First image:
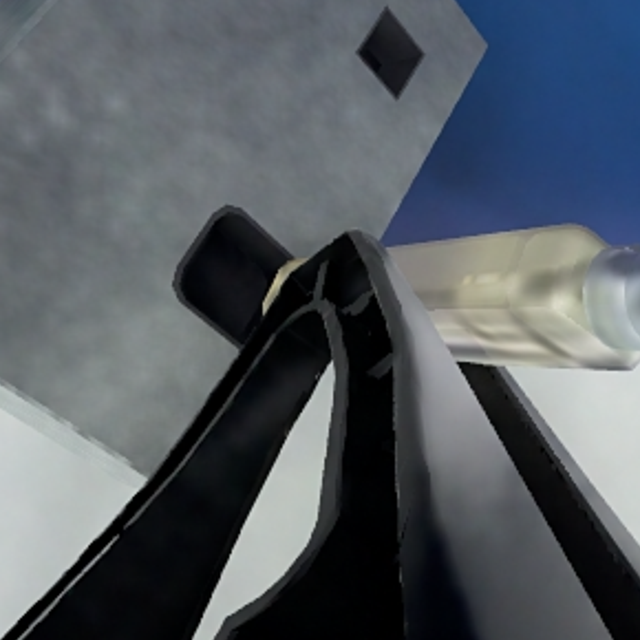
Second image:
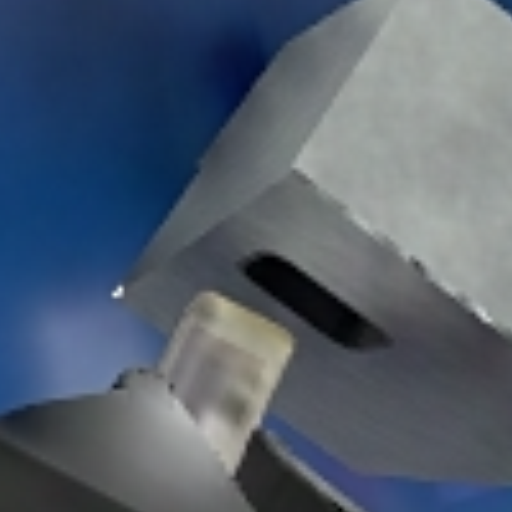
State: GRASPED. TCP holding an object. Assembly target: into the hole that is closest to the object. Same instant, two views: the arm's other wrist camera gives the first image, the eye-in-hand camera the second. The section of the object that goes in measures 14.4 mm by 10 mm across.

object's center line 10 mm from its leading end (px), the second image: x=211, y=384
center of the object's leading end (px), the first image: x=304, y=309
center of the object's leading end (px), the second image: x=245, y=313
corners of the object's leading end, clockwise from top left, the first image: x=280, y=257, x=352, y=304, x=328, y=361, x=252, y=316

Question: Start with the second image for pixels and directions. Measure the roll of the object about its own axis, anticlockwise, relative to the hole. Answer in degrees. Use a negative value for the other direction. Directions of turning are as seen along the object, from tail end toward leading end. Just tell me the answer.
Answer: 7

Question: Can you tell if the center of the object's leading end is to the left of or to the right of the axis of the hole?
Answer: left

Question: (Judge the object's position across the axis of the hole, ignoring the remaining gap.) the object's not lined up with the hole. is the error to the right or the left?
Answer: to the left
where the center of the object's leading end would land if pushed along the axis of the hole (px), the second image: x=269, y=274
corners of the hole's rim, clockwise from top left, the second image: x=236, y=269, x=273, y=250, x=394, y=340, x=345, y=350
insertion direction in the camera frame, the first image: [-0.67, 0.04, 0.74]

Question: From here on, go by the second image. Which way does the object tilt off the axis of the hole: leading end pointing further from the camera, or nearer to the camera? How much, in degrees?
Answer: 1° nearer
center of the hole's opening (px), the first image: x=247, y=284
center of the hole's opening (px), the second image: x=311, y=303
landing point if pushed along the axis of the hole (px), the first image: x=279, y=308

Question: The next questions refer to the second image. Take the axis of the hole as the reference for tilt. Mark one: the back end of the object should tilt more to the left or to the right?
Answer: left

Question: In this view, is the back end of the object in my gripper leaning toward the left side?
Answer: No

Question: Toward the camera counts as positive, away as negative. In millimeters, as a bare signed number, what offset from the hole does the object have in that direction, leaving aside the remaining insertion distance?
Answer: 1.1
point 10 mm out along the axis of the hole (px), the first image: x=287, y=285
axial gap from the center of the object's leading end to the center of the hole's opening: 6.4 mm
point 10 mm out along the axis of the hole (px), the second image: x=273, y=367

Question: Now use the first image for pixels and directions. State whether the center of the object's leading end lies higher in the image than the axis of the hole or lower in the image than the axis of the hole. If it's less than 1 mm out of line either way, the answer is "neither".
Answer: lower

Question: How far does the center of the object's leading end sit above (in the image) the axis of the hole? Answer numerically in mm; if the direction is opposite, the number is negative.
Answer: -3.3
